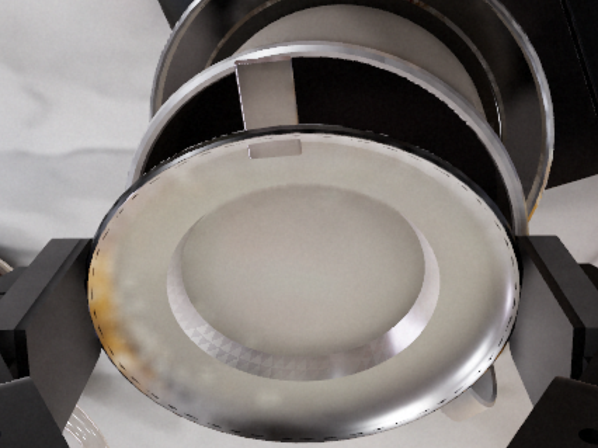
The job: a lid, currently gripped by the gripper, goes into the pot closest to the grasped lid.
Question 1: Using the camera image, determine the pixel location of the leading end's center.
(303, 267)
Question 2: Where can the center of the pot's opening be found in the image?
(318, 240)
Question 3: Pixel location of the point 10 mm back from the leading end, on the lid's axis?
(302, 309)
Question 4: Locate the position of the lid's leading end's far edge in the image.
(276, 351)
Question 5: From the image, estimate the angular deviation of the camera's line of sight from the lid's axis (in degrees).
44
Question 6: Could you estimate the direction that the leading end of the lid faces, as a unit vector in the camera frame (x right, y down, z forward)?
[0.01, -0.56, 0.83]
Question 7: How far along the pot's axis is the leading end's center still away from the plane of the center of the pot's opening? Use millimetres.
8 mm
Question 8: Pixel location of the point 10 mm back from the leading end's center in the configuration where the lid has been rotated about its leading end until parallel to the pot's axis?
(294, 298)
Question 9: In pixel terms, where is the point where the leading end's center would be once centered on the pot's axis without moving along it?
(312, 264)
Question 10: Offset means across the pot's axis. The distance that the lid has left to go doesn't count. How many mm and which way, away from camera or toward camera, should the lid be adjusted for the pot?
1 mm toward the camera.
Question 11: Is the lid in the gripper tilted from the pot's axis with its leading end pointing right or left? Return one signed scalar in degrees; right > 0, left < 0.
-10
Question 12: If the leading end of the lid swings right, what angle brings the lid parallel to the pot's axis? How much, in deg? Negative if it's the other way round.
10
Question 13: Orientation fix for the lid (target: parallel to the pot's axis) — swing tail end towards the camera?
Yes
